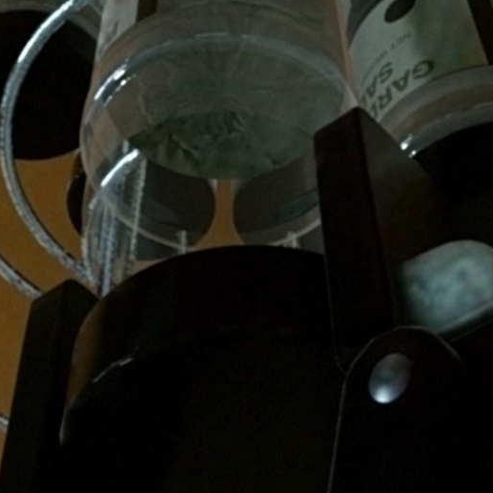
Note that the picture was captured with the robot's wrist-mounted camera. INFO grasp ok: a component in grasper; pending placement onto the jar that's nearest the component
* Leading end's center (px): (252, 371)
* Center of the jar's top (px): (223, 155)
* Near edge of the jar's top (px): (220, 37)
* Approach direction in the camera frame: [-0.01, -0.53, 0.85]
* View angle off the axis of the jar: 40.5°
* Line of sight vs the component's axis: 51.4°
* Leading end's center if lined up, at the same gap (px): (222, 358)
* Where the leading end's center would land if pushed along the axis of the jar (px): (247, 167)
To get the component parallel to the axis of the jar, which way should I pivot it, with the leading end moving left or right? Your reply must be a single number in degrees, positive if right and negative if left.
-1.0
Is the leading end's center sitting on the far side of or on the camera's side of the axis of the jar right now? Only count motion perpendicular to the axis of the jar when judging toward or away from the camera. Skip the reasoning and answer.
Far side
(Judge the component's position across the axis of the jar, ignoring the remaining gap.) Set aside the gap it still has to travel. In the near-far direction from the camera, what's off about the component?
It's too far from the camera.
